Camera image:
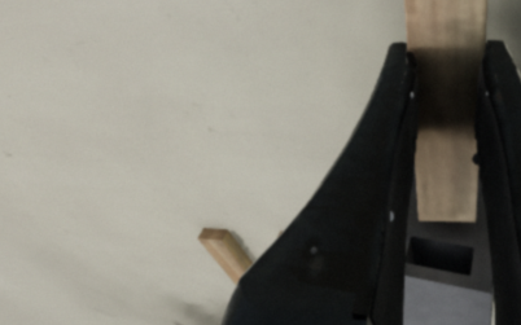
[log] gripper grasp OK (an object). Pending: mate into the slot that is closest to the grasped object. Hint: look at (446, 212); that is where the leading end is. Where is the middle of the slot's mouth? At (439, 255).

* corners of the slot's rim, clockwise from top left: (410, 236), (474, 247), (470, 275), (404, 262)
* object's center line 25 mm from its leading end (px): (446, 160)
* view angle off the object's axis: 35.2 degrees
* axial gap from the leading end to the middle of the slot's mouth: 4.8 mm
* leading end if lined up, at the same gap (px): (438, 246)
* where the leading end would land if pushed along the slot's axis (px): (447, 221)
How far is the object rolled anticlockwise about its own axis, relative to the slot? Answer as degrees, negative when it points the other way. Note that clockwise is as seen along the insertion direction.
10.6
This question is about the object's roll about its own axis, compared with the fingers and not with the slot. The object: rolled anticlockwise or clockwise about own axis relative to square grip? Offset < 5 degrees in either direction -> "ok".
ok
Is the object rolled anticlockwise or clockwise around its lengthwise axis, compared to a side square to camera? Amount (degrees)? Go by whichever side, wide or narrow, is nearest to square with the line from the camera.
1.2 degrees anticlockwise
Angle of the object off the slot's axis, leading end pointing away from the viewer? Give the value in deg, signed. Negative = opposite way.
0.1
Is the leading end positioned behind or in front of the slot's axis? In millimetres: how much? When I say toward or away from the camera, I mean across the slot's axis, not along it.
12.0 mm behind
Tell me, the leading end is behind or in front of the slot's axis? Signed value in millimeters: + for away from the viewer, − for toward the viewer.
12.0
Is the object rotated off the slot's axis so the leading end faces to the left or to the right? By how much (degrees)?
1.2 degrees left
